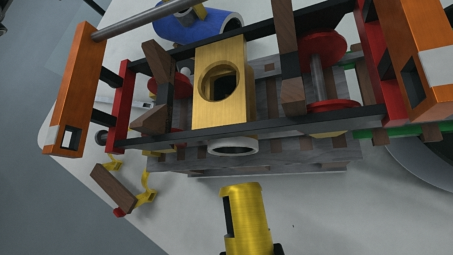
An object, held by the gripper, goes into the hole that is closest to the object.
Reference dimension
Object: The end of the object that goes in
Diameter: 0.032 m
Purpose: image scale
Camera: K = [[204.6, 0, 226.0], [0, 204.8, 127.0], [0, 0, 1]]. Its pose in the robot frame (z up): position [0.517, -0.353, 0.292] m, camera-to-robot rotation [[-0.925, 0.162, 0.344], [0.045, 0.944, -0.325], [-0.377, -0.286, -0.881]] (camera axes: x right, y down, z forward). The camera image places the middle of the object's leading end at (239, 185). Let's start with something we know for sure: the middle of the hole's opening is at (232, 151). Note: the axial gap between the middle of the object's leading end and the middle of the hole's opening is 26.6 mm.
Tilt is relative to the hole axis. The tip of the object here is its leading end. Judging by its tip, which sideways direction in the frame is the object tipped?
Left
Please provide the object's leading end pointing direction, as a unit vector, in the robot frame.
[0.10, -0.99, 0.02]
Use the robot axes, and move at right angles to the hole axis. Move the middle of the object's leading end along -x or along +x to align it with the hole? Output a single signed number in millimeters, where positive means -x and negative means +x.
-6
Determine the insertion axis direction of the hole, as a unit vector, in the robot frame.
[-0.04, -1.00, 0.02]
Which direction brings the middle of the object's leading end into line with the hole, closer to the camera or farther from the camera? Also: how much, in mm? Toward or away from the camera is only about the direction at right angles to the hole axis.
Hard to tell from this view: somewhere between 5 mm closer and 13 mm farther. I'd look again from closer, or from another side.
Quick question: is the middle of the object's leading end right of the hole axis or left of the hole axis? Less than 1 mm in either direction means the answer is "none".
Right
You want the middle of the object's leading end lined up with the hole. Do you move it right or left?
Left
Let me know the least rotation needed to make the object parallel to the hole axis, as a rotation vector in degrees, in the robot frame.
[0, 0, -8]
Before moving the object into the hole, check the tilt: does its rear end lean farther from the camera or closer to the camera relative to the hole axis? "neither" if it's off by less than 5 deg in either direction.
neither
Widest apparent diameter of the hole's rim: 44 px
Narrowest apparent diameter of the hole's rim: 8 px
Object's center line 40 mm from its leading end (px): (249, 246)
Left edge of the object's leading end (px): (219, 188)
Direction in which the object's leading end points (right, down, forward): [-0.15, -0.93, 0.34]
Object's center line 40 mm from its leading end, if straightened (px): (241, 246)
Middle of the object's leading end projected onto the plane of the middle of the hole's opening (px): (238, 149)
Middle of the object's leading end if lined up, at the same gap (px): (233, 185)
